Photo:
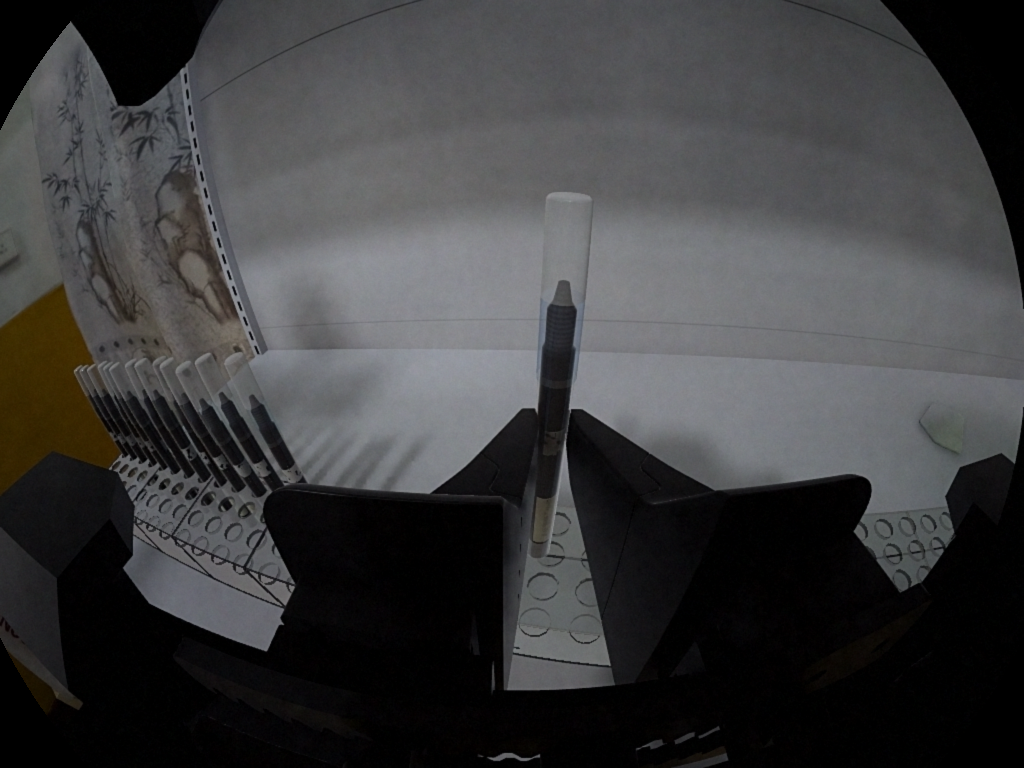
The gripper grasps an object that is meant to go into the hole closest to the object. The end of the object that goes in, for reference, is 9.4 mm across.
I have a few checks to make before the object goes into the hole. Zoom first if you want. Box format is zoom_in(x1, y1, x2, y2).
zoom_in(500, 490, 600, 590)
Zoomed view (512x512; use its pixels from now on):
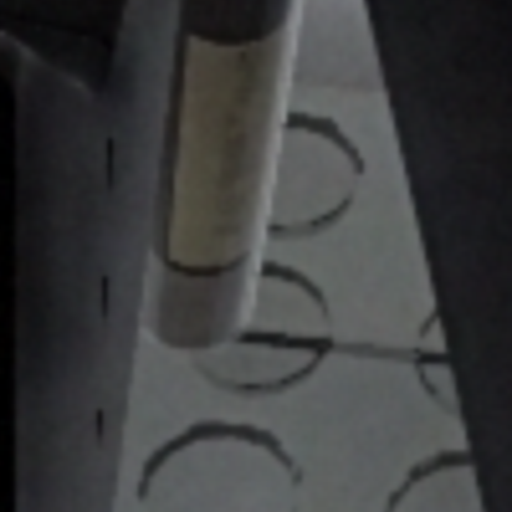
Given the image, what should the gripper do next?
Swing the object's top 6° to the left, pivoting on its leading end. Shift the object 5.0 mm to the right and 1.1 mm toward the viewer. Then slide it straight in.
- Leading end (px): [192, 305]
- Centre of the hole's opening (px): [256, 323]
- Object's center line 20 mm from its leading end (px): [208, 171]
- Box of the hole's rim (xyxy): [185, 262, 329, 385]
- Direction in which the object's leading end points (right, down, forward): [-0.01, 0.81, 0.59]
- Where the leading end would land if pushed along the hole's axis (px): [193, 317]
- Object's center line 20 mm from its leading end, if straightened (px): [176, 165]
